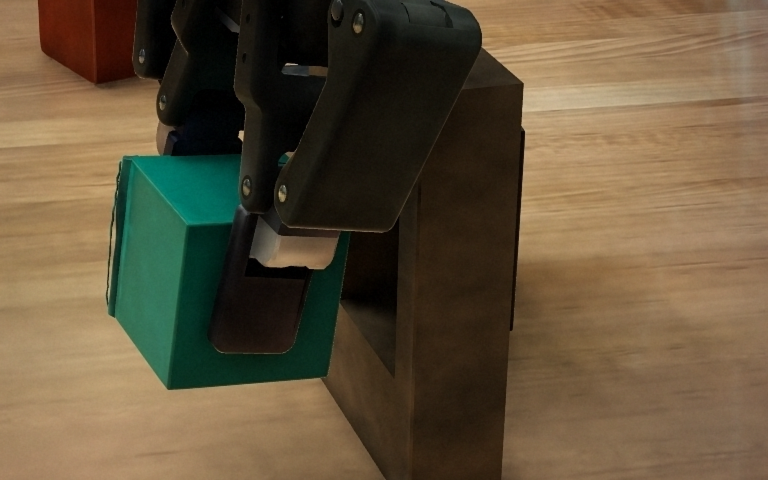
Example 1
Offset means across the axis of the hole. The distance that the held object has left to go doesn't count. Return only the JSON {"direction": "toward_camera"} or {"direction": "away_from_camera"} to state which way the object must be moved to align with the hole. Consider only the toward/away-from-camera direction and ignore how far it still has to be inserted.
{"direction": "away_from_camera"}

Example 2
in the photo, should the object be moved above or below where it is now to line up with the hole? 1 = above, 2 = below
2

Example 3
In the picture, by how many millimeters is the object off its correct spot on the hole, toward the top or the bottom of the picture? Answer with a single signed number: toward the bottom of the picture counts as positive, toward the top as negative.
-1.3 mm

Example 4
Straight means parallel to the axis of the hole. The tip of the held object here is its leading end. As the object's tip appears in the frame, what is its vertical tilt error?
Tip tilted down

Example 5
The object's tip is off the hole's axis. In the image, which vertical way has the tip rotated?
Down

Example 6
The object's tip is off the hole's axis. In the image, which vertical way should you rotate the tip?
Up

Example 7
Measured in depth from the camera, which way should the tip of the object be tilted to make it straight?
Toward the camera

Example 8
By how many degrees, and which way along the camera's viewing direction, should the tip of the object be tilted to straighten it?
9.0° toward the camera
